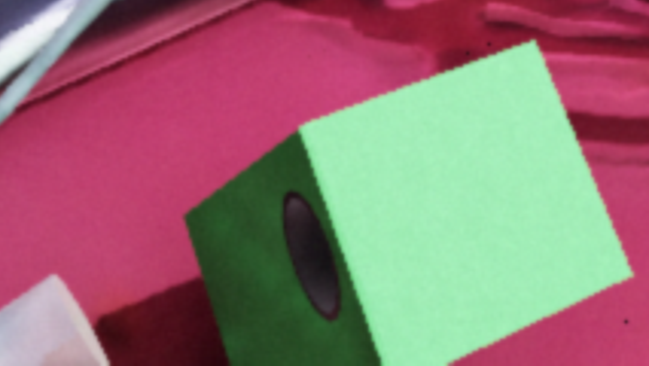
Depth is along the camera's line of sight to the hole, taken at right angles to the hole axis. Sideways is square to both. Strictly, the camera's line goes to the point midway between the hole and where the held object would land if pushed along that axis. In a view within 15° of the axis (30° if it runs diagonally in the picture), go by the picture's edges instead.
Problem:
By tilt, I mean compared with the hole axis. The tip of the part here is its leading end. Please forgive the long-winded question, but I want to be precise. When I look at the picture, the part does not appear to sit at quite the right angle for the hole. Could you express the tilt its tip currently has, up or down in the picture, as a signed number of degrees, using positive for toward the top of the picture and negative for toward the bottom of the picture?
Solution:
+13.3°
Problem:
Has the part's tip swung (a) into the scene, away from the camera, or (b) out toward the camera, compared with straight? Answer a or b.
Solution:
b
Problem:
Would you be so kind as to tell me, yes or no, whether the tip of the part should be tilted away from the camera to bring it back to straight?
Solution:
Yes
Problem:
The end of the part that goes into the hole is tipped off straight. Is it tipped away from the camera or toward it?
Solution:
toward
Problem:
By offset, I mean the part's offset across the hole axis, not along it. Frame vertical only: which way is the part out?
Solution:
Toward the top
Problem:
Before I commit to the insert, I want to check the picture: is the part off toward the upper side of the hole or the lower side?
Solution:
It's off toward the upper side in the picture.
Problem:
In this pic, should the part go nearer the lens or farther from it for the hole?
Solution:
Nearer
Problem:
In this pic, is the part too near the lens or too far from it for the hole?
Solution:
Too far
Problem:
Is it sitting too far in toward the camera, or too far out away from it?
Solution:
Too far out away from it
